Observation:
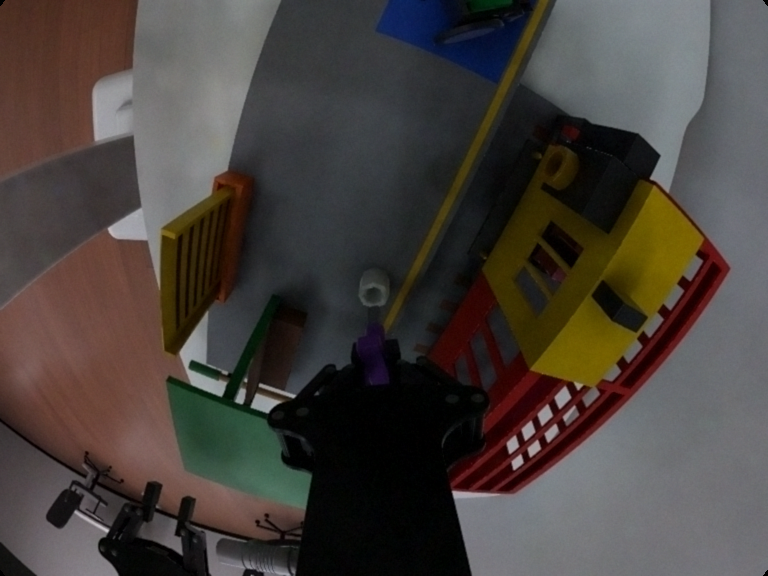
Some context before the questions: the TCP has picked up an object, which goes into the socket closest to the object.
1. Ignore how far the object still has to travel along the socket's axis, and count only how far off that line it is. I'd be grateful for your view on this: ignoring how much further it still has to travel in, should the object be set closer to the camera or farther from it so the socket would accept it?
farther
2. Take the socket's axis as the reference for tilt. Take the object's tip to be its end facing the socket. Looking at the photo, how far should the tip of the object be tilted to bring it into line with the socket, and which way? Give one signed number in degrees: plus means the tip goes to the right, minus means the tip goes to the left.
3°
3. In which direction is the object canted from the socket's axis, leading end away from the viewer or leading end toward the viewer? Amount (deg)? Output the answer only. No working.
1° away
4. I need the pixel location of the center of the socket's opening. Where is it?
(373, 295)
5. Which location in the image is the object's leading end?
(374, 309)
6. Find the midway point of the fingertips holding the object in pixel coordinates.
(376, 354)
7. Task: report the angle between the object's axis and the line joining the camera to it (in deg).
34
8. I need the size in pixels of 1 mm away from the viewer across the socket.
1.1
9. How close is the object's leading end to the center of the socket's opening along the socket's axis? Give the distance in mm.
28 mm
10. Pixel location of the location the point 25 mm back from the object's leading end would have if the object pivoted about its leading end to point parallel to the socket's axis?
(372, 332)
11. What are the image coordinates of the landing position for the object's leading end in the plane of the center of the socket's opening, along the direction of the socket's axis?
(375, 287)
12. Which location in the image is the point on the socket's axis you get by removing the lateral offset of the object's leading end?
(372, 317)
